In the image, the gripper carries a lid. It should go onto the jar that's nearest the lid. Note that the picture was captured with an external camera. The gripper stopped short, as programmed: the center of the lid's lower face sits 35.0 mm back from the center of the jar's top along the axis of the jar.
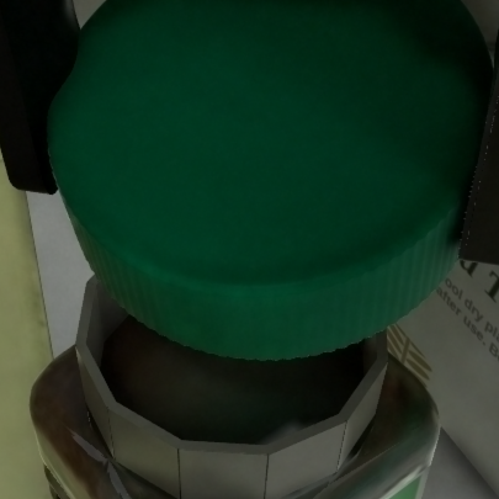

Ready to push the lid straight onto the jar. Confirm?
Not yet. Tilt the lid's top 6° right and 13° away from the camera, pivoting on its bottom. Move the lid 6 mm left and 4 mm toward the camera. Then push it straight on.
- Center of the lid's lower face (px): [270, 174]
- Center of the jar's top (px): [230, 320]
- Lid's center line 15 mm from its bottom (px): [263, 118]
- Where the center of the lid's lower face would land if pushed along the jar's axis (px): [261, 307]
